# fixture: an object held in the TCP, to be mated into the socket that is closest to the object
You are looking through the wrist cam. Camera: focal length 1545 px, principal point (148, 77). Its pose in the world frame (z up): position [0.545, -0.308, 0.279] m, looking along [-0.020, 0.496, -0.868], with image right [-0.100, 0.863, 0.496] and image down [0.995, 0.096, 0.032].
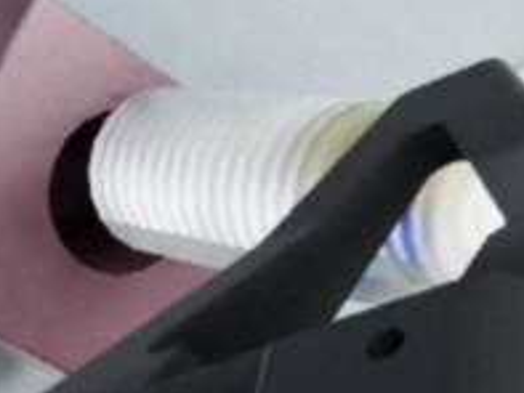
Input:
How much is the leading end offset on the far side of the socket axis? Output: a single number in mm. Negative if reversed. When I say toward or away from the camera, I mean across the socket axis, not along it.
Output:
1.8

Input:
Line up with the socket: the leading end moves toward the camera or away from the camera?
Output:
toward

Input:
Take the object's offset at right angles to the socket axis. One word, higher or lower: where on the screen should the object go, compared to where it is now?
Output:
lower

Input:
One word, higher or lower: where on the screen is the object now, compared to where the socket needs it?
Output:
higher

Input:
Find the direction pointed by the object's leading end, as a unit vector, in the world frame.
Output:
[0.01, -0.02, -1.00]

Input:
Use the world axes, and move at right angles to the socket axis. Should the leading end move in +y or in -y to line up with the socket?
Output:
-y

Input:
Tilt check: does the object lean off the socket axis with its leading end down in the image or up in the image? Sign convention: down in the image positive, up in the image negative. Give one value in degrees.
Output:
0.6

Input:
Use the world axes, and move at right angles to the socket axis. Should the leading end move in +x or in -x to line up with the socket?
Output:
+x

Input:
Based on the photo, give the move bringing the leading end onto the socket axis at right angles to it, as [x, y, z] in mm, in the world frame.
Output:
[4.3, -2.2, 0.0]

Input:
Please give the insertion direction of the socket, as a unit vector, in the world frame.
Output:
[0.00, 0.00, -1.00]

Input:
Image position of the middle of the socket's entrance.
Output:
(123, 191)

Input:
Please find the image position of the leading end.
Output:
(155, 169)

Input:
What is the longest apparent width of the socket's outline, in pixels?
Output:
167 px

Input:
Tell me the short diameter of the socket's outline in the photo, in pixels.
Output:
145 px

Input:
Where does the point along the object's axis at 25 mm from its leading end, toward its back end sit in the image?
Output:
(240, 181)

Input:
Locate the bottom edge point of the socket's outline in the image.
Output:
(108, 274)

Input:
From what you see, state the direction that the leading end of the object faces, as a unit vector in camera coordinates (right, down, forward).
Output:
[-0.51, -0.02, 0.86]

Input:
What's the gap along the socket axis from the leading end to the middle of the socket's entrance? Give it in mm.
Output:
5.7 mm

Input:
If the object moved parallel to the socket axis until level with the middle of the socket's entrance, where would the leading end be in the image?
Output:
(138, 166)

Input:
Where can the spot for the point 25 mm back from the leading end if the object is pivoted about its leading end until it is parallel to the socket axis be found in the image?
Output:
(238, 183)

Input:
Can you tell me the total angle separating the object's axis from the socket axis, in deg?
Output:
1.1°
